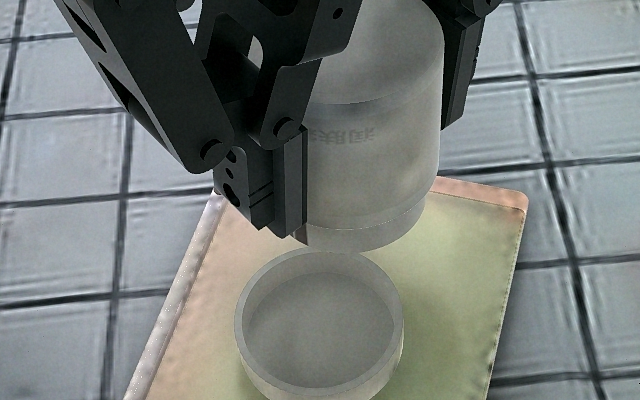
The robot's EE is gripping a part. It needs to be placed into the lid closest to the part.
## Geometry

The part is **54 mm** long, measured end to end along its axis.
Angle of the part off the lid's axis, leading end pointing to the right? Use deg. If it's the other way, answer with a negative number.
-1.4
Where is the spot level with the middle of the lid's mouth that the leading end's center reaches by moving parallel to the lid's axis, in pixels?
(351, 244)
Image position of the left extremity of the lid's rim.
(241, 325)
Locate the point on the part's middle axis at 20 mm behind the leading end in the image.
(345, 139)
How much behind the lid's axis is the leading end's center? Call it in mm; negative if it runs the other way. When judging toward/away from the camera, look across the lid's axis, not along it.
23
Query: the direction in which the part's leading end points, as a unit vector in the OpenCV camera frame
[0.05, 0.67, 0.74]
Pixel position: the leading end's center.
(348, 193)
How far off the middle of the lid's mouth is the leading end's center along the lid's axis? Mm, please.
25 mm
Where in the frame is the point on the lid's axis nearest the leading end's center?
(311, 269)
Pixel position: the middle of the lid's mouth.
(318, 317)
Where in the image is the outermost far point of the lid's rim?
(312, 252)
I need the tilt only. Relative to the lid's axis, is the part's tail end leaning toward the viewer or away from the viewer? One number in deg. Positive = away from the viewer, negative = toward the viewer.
7.0
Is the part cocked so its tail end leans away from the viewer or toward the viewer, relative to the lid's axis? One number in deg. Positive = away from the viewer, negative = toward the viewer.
7.0
